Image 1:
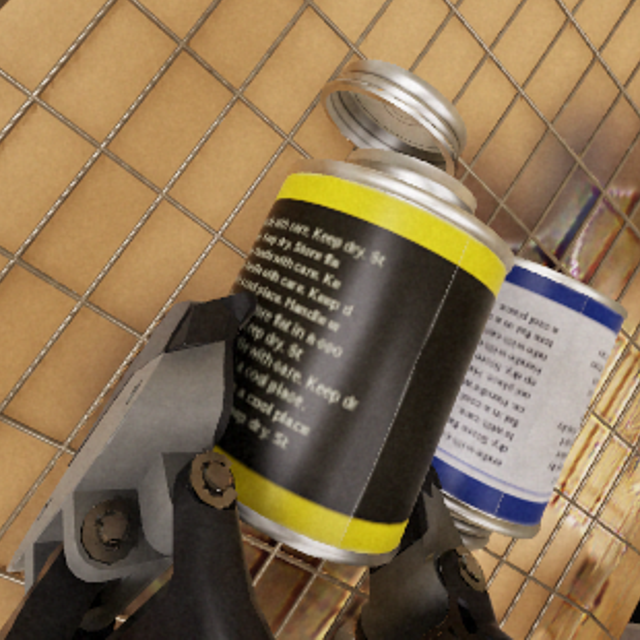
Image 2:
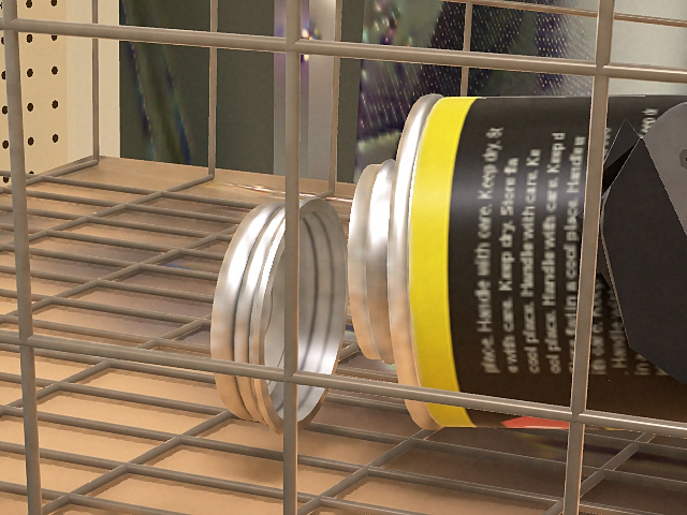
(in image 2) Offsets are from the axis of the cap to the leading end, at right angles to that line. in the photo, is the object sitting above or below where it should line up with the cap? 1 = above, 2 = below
1
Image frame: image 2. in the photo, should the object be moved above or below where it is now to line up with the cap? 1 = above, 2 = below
2
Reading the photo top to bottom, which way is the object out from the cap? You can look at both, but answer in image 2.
Toward the top
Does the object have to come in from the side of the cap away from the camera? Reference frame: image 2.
Yes
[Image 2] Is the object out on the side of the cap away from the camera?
Yes
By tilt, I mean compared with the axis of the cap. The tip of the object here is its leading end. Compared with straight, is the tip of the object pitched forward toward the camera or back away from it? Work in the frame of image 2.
The tip is pitched forward toward the camera.
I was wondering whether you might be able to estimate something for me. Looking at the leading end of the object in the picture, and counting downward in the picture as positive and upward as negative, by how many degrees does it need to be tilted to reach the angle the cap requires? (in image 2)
-7.1°
